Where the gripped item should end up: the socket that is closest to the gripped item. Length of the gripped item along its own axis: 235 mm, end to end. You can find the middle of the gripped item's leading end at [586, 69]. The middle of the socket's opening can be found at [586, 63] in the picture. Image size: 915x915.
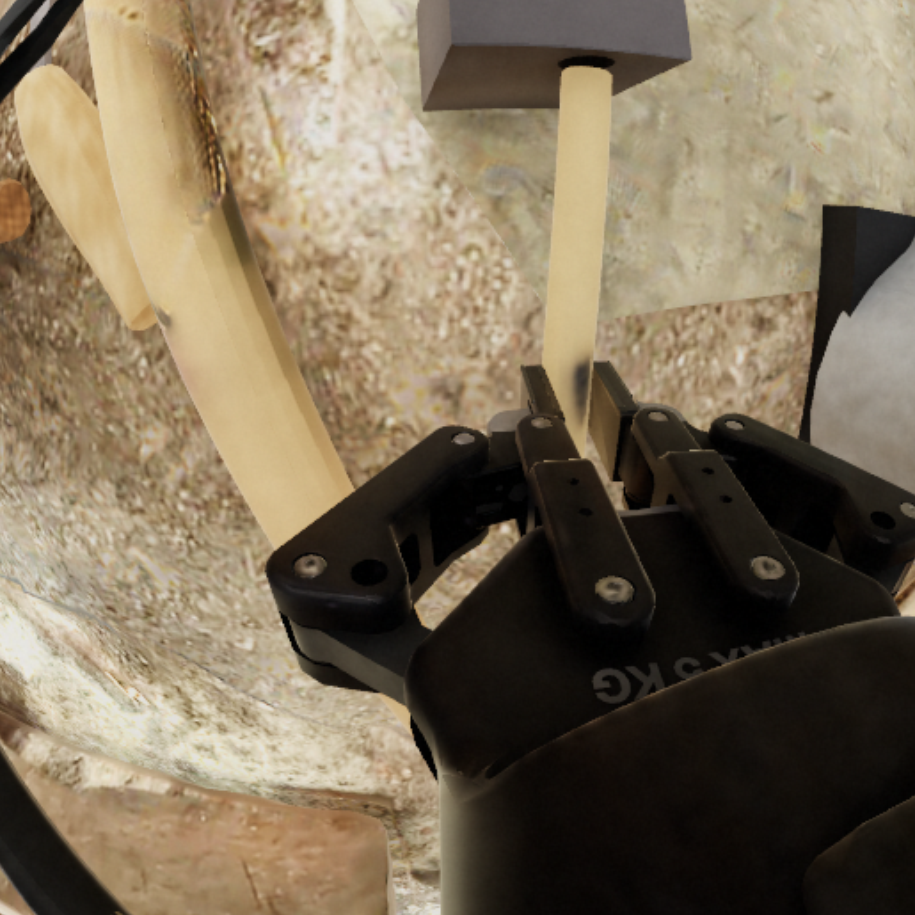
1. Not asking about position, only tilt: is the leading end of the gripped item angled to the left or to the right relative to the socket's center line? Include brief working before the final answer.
Leading end at [586, 69]
50 mm back along its center line: [583, 243]
If it were straight, that would be at [597, 245]
The difference has a component of 14.4 px to the left
At about 3.54 px/mm, that's 14.4 / 3.54 = 4.1 mm
Its rear end leans asin(4.1 / 50) = 5° that way, so its leading end points to the right
Final answer: right
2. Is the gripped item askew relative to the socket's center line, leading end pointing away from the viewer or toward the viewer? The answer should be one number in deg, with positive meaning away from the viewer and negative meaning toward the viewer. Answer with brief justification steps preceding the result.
If it were straight, the gripped item would be seen about 75° from end-on
It's seen about 80° from end-on
Its rear end leans 80 - 75 = 5° away from the viewer, so its leading end points toward the viewer
Final answer: -5
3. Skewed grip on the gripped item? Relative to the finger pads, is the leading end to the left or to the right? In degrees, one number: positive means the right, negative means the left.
0
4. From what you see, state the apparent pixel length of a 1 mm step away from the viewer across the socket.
1.0
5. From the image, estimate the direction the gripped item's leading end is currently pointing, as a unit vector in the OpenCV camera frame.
[-0.01, -0.92, -0.39]
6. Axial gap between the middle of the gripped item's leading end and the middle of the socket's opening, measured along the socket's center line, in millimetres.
0.8 mm
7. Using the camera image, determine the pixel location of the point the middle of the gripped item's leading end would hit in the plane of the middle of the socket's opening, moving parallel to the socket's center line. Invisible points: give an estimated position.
[586, 66]
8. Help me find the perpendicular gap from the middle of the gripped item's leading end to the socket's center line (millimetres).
3.7
